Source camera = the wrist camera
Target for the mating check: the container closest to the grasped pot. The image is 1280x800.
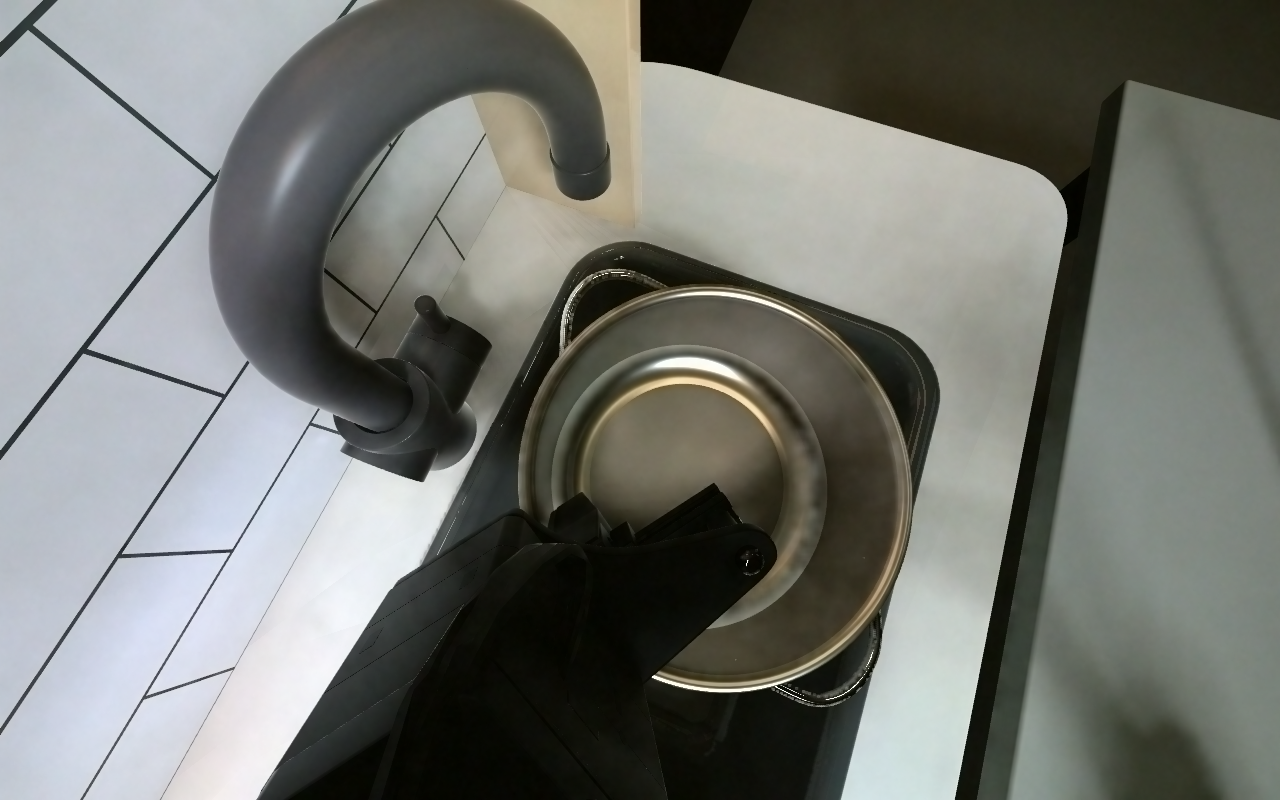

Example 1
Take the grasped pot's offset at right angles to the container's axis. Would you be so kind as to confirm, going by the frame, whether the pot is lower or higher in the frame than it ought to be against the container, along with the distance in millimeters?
Higher, 17.3 mm
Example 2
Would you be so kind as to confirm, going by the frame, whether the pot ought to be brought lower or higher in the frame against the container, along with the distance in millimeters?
Lower, 17.3 mm
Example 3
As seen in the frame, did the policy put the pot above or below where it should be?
Above
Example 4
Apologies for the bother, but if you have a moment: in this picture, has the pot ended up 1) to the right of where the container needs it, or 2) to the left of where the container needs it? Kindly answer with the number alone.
1
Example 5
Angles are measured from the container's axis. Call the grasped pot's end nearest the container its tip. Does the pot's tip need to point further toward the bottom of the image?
Yes
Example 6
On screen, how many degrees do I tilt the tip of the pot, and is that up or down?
2°, down
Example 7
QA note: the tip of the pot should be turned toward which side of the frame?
Right
